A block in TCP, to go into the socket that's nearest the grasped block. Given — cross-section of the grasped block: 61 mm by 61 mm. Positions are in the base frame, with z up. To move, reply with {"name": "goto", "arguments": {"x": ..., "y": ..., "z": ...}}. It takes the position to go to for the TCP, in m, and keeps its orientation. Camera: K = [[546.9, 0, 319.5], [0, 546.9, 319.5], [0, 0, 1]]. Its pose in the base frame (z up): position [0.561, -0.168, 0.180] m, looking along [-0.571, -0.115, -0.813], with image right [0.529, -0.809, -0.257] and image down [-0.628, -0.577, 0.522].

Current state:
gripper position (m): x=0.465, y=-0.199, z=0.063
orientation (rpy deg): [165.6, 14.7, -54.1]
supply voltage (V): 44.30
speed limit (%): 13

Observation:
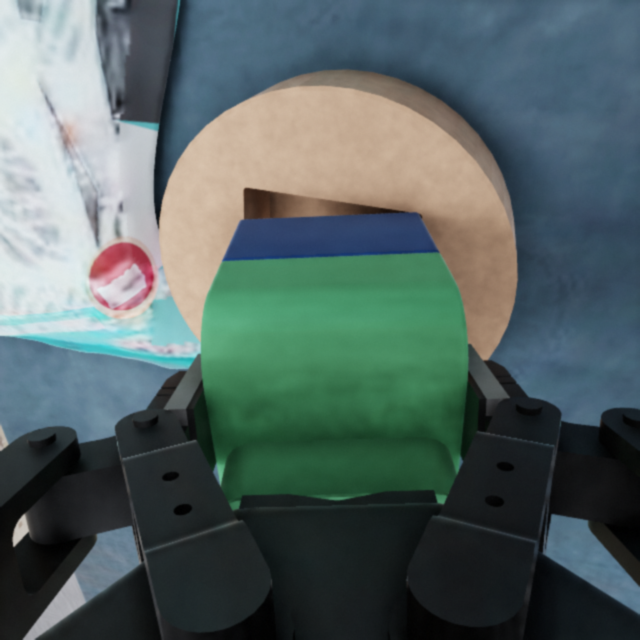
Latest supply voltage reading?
44.30 V

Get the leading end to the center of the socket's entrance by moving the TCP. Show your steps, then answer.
Now at x=0.465, y=-0.199, z=0.063
Move by x=-0.002, y=0.005, z=-0.010
x: 0.465 - 0.002 = 0.463
y: -0.199 + 0.005 = -0.194
z: 0.063 - 0.010 = 0.053
Answer: {"name": "goto", "arguments": {"x": 0.463, "y": -0.194, "z": 0.053}}

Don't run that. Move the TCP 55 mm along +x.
{"name": "goto", "arguments": {"x": 0.520, "y": -0.199, "z": 0.063}}
